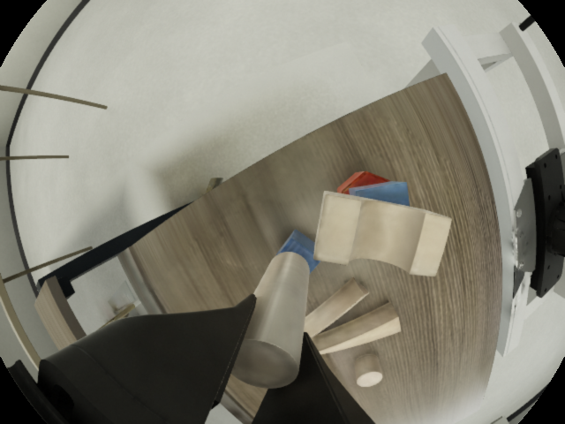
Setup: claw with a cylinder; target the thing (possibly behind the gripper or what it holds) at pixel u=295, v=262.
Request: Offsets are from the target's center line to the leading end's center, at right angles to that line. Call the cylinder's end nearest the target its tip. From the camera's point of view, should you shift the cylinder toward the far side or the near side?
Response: The near side
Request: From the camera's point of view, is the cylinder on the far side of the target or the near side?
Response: The far side
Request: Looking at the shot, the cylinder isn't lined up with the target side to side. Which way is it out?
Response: Left
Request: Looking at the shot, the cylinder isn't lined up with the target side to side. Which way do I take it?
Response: Right
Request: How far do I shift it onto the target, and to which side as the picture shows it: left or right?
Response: 3 mm to the right
